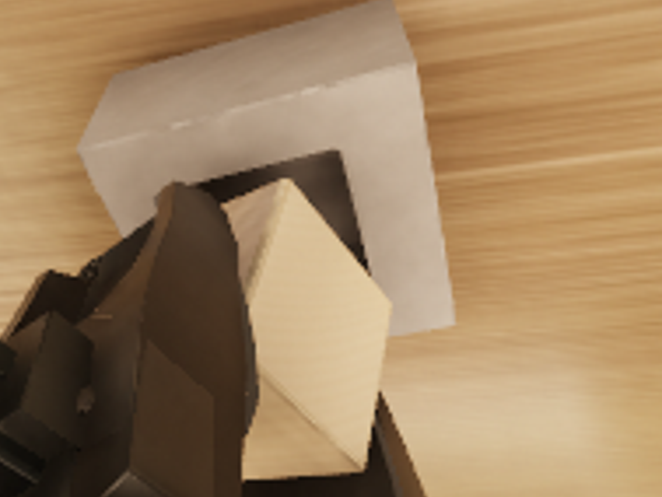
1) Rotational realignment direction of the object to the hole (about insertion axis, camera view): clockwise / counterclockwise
clockwise

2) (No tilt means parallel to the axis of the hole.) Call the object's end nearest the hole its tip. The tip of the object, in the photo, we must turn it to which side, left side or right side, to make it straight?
left

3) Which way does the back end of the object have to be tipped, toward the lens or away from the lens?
Toward the lens

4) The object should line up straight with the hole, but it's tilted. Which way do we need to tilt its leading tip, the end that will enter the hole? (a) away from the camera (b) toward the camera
a

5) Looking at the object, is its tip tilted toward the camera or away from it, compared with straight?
toward
